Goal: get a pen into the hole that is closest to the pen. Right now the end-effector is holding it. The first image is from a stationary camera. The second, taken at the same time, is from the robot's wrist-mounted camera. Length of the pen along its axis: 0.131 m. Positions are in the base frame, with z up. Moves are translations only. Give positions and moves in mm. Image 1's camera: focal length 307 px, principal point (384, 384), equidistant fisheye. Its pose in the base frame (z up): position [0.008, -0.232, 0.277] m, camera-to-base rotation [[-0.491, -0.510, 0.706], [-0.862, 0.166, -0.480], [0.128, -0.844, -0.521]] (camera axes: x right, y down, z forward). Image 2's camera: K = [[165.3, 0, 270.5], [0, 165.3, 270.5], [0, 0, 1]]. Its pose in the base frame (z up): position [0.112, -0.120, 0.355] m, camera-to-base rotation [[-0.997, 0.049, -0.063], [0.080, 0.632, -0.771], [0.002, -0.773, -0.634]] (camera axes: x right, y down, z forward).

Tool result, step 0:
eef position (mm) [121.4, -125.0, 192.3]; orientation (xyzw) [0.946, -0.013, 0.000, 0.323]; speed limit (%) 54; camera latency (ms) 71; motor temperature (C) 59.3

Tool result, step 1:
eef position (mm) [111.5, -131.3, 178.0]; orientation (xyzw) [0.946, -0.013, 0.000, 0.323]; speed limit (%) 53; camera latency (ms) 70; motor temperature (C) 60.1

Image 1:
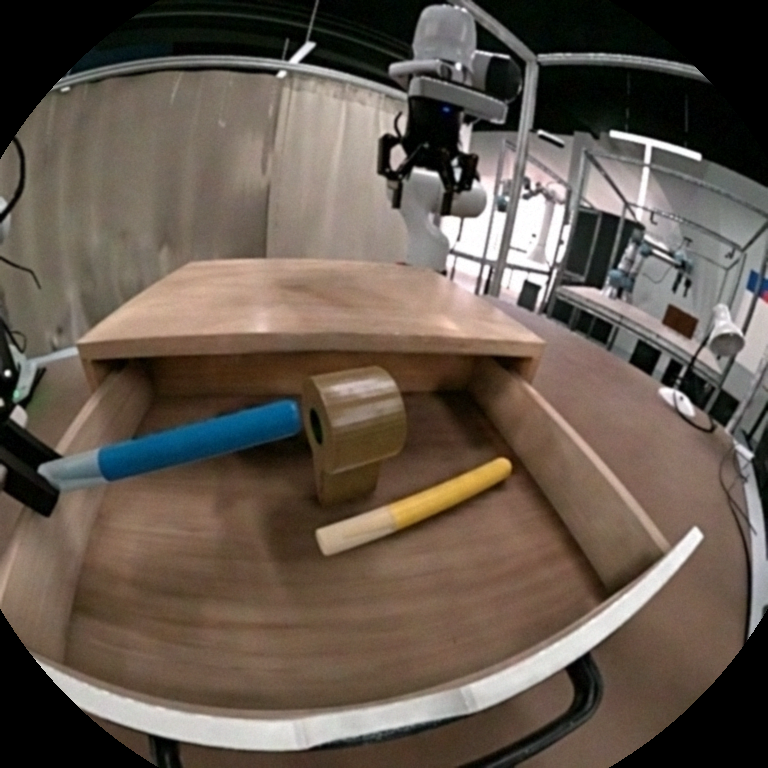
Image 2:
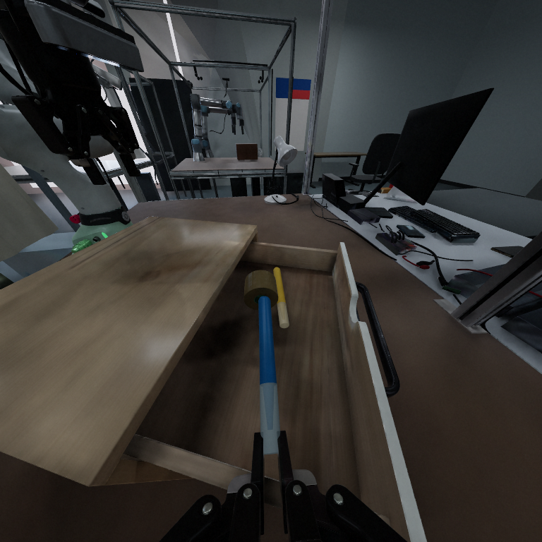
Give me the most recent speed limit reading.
53%
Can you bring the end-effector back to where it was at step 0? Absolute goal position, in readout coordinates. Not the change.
[121.4, -125.0, 192.3]
